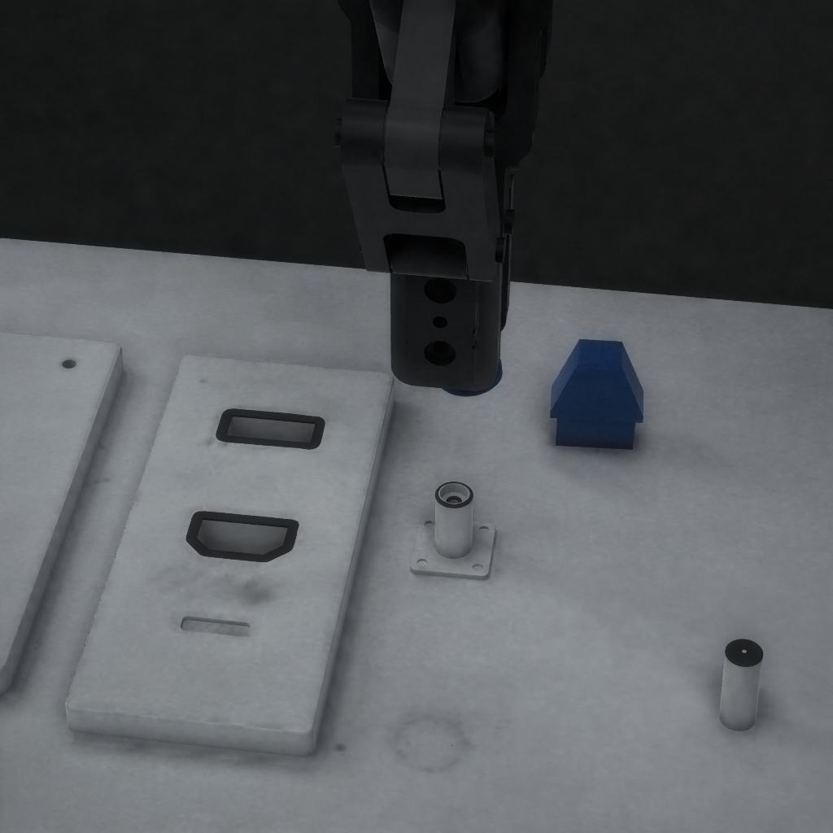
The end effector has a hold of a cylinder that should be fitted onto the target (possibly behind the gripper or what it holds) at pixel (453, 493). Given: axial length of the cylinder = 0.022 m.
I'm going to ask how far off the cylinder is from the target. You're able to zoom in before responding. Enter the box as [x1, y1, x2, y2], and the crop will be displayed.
[330, 340, 560, 570]
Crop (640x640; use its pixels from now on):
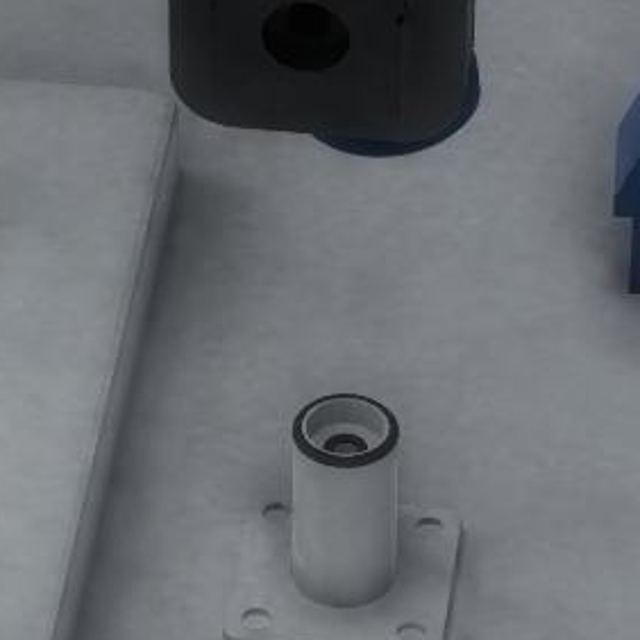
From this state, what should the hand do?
Swing the cylinder's back end 8° right, pivoting on its leading end. Move the cylinder 3 mm left and 8 mm to the near side. Then slide it straight on.
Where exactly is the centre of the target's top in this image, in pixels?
[344, 426]
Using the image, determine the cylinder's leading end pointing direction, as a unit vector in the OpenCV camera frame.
[0.12, 0.77, 0.62]
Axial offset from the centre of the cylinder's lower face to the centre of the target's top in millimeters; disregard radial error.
26 mm
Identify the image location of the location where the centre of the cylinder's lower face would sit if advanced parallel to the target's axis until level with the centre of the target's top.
[380, 359]
